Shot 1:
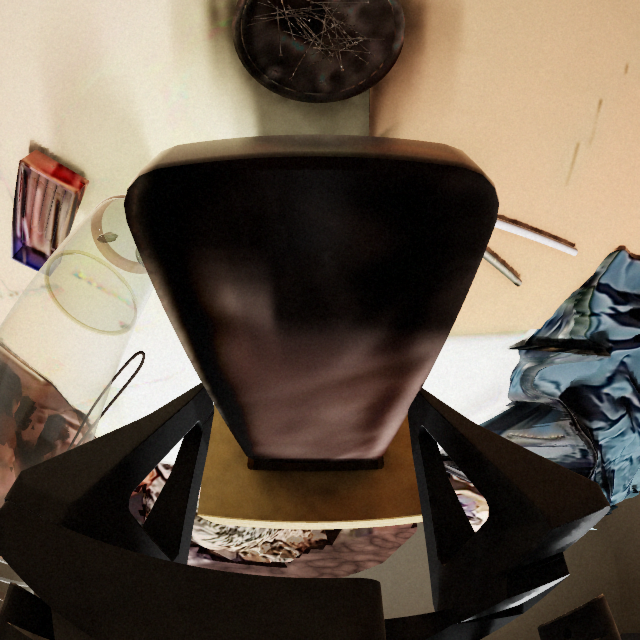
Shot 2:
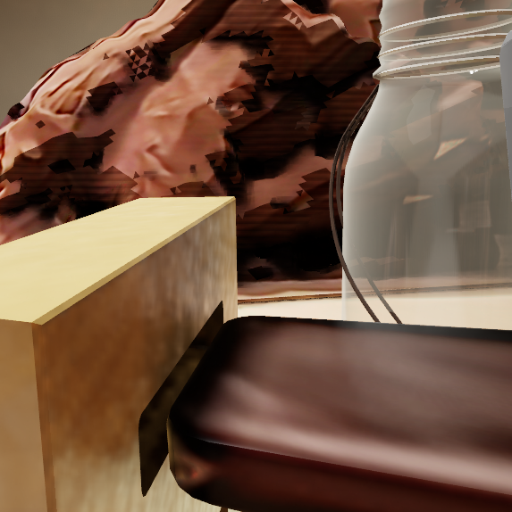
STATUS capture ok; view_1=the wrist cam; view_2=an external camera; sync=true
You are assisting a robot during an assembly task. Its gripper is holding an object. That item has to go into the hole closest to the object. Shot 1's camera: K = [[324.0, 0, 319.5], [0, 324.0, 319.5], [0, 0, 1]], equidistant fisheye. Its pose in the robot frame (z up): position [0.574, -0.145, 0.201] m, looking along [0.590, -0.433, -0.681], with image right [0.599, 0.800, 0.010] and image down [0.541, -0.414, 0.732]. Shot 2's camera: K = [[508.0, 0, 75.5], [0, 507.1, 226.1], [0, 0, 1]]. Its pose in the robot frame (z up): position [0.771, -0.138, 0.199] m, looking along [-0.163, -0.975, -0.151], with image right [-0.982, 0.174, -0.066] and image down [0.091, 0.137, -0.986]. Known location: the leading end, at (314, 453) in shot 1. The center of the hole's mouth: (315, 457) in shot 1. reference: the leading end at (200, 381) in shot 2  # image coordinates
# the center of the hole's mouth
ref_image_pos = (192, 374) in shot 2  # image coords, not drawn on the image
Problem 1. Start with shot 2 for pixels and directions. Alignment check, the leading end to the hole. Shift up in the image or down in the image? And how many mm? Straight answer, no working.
up, 1.5 mm

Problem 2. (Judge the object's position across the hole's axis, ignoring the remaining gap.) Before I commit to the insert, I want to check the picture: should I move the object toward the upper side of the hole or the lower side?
Move it toward the upper side in the picture.

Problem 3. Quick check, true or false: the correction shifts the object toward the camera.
True

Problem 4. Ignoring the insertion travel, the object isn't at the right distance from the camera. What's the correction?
Bring it closer to the camera.

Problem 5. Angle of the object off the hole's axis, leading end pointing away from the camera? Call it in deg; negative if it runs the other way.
1

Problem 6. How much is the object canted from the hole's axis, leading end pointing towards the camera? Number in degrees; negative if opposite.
-1

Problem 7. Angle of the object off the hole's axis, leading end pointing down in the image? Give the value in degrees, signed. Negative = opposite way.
2

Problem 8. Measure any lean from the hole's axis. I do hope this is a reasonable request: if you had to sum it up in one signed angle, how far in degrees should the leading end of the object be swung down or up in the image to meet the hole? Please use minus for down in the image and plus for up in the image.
+2°
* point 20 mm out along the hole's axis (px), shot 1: (315, 445)
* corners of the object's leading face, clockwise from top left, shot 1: (260, 441), (369, 441), (370, 462), (258, 462)
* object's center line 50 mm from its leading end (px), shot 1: (313, 420)
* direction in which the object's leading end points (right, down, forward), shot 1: [-0.01, 0.66, 0.75]
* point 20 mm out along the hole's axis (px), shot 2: (273, 386)
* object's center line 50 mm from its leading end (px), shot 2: (428, 409)
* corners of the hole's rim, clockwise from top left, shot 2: (223, 298), (224, 349), (142, 502), (137, 418)
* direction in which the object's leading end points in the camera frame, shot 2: [-0.89, 0.02, 0.46]
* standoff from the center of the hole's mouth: 1.9 mm
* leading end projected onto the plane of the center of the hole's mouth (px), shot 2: (193, 380)
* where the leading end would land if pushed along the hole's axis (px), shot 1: (314, 454)
